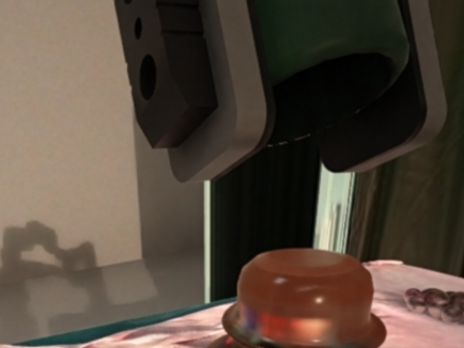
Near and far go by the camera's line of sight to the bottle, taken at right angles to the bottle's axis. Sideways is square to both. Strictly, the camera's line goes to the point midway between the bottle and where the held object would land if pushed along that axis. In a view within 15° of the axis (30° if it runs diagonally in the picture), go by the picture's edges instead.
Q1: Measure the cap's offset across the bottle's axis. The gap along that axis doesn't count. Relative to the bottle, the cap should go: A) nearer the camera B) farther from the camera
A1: B

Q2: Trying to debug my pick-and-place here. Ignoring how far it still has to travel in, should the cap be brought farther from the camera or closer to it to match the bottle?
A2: Farther

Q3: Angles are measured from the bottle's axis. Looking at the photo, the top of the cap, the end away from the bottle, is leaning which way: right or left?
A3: left

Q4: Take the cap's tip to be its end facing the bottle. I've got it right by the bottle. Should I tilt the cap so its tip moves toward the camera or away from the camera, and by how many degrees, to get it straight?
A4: Tip away from the camera, 22°

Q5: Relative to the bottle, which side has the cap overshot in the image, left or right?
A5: Left

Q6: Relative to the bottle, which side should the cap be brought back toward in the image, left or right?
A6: Right

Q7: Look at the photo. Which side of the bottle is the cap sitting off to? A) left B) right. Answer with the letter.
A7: A
